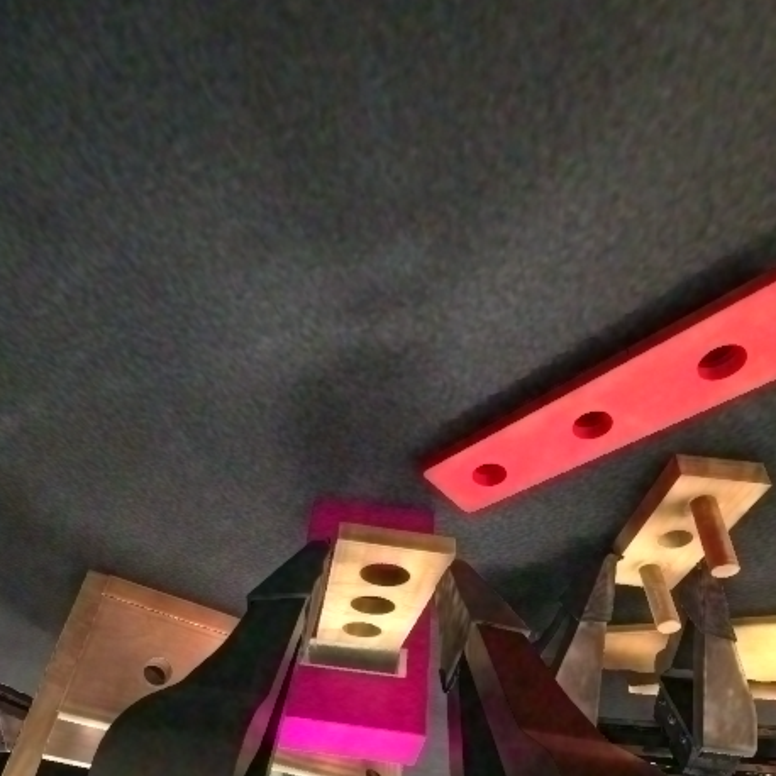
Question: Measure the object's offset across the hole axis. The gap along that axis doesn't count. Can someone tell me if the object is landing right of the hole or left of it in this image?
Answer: It's landing right of it.

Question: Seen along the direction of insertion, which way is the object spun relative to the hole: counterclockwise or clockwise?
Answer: It's spun counterclockwise.

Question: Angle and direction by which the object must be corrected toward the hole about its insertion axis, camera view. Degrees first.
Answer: 2° clockwise

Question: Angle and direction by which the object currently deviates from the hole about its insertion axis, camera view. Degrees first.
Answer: 2° counterclockwise

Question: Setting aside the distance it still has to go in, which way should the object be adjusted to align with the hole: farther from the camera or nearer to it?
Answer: Nearer

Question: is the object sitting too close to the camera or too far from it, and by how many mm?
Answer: too far from the camera, 5.9 mm

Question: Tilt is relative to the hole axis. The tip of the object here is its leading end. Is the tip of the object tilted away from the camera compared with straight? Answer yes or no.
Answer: yes

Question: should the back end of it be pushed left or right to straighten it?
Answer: left

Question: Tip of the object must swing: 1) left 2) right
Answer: 2

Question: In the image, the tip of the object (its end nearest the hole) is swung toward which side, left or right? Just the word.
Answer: left
